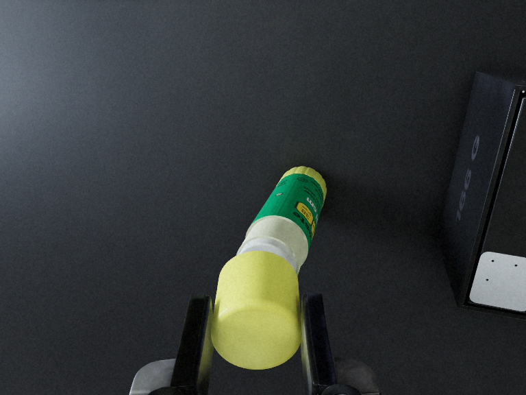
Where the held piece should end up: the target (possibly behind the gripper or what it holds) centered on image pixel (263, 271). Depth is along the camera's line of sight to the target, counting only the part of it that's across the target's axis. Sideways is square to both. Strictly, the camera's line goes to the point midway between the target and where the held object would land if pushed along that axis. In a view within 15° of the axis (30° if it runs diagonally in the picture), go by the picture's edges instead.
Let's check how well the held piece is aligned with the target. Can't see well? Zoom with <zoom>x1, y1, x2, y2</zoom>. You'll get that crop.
<zoom>200, 210, 360, 370</zoom>
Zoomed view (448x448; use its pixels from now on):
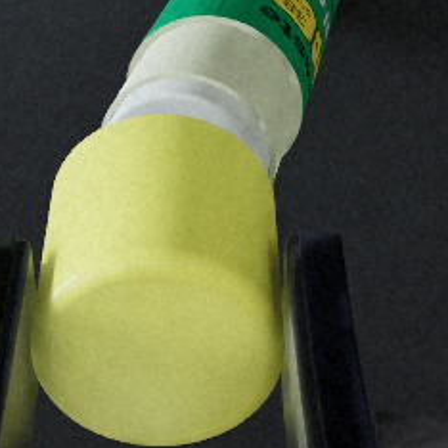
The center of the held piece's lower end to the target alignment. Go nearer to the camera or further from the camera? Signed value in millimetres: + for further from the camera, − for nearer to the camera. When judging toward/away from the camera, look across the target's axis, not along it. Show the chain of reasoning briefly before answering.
Leading end at (163,206), target at (178,171)
Gap along the axis ≈ 9.9 mm
Pushed straight on, it lands at (179,172)
Its miss has a component of 0.3 px further from the camera
Scale that way ≈ 5.96 px/mm
Offset = 0.3 / 5.96 = 0.1 mm
Final answer: -0.1
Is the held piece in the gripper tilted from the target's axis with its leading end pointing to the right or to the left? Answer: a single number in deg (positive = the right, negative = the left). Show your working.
Leading end at (163,206)
20 mm back along its center line: (159,306)
If it were straight, that would be at (125,285)
The difference has a component of 39.2 px to the right
At about 8.08 px/mm, that's 39.2 / 8.08 = 4.9 mm
Its tail end leans asin(4.9 / 20) = 14° that way, so its leading end points to the left
Final answer: -14
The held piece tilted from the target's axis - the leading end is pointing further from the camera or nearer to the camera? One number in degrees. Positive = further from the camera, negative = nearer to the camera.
-3
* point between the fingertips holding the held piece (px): (159,289)
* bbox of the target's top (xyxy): [96, 92, 263, 247]
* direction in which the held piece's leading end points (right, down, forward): [0.02, -0.46, 0.89]
